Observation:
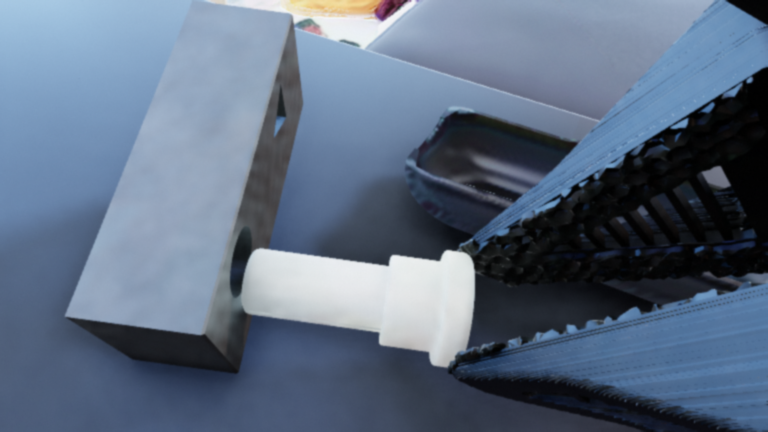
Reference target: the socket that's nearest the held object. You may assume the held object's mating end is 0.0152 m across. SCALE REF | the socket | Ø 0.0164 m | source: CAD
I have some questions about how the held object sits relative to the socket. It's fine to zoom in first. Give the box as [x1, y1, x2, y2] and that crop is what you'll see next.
[190, 130, 480, 420]
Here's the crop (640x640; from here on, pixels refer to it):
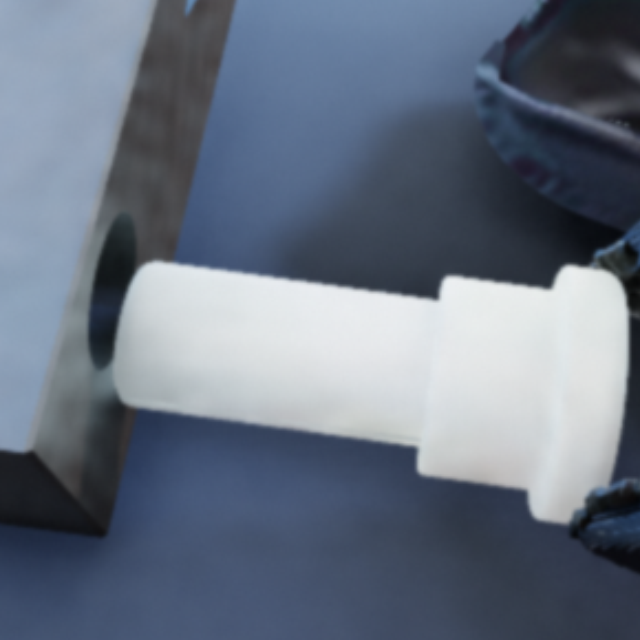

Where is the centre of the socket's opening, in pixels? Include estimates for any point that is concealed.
(113, 290)

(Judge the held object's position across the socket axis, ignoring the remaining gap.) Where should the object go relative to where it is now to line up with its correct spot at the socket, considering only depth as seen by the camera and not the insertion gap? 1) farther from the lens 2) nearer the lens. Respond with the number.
2

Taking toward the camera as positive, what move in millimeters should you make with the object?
4 mm

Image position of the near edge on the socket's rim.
(92, 286)

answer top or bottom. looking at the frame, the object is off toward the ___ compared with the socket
bottom

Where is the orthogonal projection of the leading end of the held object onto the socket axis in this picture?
(130, 292)

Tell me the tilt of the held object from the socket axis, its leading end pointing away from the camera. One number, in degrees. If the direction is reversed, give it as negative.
0

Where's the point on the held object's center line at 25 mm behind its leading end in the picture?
(365, 364)

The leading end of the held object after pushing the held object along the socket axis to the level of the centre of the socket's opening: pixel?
(116, 329)

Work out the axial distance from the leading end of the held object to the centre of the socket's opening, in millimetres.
2 mm

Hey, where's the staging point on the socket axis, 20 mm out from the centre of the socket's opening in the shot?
(305, 316)

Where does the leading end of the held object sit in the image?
(132, 332)
